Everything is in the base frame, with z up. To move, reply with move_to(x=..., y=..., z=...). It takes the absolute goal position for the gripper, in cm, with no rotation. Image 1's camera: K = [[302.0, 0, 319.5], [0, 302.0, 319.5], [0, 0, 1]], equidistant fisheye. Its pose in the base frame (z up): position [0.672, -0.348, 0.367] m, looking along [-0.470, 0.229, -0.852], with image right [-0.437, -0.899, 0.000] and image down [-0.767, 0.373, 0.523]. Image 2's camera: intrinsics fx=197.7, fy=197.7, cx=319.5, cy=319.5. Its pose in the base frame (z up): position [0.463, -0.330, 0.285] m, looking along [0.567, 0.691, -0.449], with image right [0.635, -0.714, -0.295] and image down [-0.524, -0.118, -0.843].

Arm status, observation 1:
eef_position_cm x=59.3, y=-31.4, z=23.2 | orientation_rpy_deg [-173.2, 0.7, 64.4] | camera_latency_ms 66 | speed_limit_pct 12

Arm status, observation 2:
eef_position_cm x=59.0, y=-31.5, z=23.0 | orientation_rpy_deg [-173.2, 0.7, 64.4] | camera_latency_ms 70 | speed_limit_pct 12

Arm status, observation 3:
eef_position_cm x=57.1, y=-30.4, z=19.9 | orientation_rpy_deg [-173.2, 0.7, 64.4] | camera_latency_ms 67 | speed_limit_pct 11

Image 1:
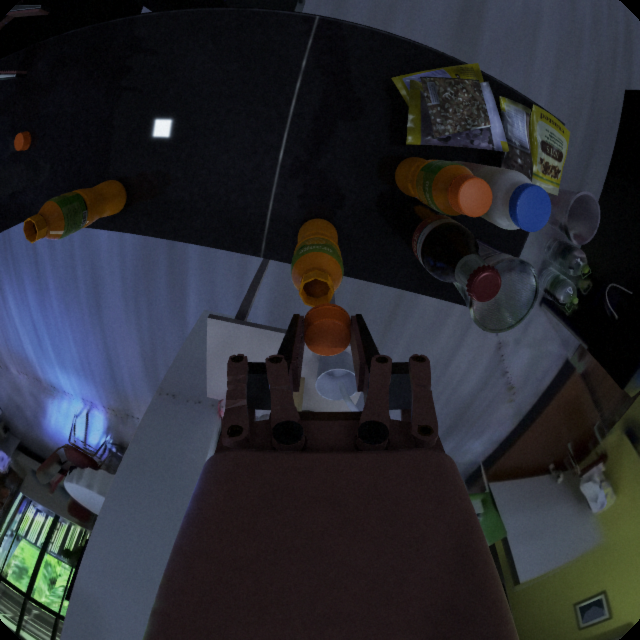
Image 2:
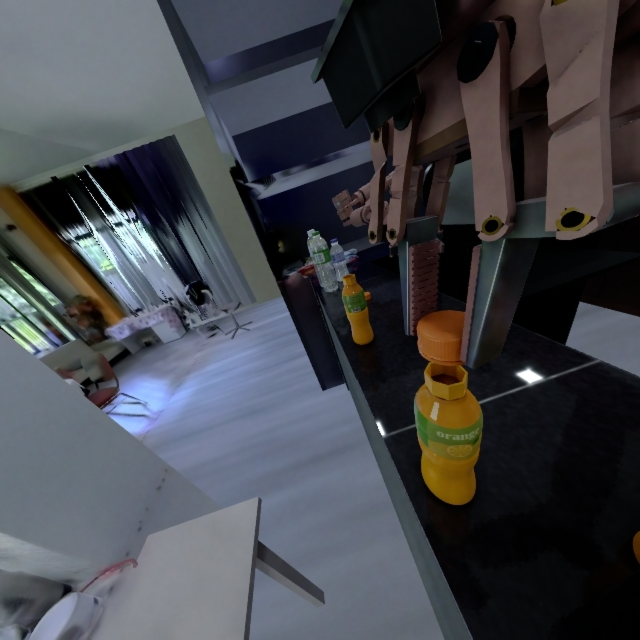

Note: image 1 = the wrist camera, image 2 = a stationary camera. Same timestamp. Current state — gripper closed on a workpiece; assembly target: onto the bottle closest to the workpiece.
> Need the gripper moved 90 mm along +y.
move_to(x=57.1, y=-21.4, z=19.9)
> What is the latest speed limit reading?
11%
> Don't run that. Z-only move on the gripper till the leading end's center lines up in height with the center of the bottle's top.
move_to(x=57.1, y=-30.4, z=16.7)
